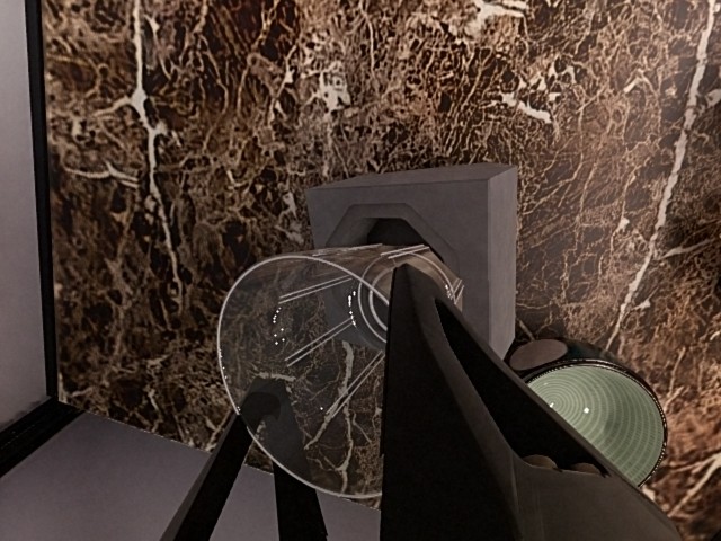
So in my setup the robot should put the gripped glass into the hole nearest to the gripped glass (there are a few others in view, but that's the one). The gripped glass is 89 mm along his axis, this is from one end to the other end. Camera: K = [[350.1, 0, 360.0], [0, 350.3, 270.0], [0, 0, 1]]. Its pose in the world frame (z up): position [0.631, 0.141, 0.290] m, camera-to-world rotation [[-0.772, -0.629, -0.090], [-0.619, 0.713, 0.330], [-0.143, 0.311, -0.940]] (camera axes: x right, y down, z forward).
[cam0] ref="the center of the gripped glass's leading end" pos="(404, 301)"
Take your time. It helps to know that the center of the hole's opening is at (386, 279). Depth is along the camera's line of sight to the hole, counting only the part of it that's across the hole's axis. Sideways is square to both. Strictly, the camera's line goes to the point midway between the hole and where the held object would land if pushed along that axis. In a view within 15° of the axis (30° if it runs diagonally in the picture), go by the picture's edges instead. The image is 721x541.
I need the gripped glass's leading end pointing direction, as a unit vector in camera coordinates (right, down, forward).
[0.45, -0.21, 0.87]

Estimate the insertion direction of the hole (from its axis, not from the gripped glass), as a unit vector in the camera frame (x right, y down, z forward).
[0.58, -0.34, 0.74]

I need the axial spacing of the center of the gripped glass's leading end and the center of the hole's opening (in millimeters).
8.4

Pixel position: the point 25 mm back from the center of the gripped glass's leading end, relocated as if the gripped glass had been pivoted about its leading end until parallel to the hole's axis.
(379, 322)

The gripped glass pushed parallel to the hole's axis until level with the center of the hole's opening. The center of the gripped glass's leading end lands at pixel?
(411, 295)

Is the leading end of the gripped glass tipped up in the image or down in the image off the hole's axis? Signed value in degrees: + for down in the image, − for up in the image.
1

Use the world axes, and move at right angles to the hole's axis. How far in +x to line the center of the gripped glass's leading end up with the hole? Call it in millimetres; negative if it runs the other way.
15.7

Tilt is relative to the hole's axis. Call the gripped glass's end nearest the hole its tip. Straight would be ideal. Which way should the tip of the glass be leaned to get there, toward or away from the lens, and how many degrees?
Toward the lens, 12°

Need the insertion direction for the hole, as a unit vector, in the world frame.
[-0.30, -0.35, -0.89]

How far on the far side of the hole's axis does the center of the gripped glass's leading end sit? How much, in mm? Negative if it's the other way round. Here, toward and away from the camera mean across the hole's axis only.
-7.4

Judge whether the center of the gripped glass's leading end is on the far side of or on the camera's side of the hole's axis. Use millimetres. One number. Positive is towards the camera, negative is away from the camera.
7.4

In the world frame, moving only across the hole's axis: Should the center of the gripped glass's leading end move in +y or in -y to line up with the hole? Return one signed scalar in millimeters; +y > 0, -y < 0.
4.2

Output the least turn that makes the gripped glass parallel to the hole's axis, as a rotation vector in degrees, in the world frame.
[-12, 1, 3]
